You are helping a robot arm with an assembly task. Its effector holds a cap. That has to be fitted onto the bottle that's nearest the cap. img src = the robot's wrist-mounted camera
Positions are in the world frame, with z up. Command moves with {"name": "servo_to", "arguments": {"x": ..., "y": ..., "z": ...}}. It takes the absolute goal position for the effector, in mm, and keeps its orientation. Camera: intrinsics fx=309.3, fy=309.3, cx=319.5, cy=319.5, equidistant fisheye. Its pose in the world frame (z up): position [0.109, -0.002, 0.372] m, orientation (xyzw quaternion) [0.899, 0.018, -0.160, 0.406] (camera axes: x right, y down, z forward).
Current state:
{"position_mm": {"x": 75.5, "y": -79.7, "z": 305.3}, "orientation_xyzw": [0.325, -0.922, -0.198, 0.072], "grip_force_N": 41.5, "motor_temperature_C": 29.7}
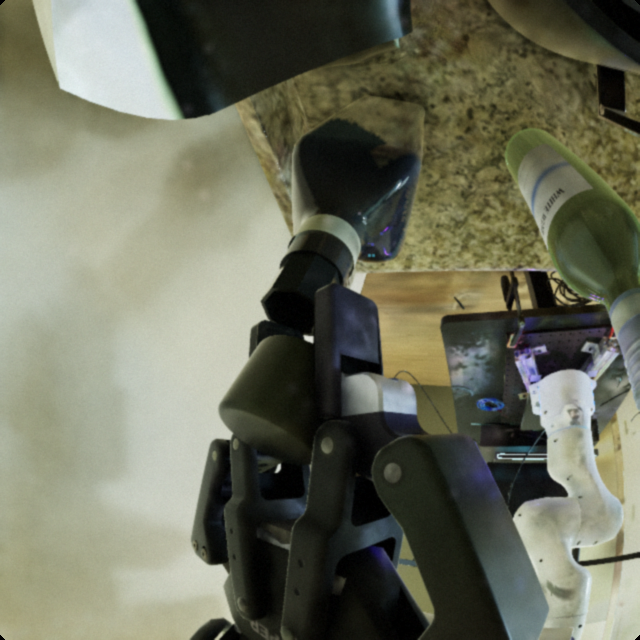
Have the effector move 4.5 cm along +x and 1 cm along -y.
{"name": "servo_to", "arguments": {"x": 120.5, "y": -89.7, "z": 305.3}}

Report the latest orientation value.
[0.325, -0.922, -0.198, 0.072]
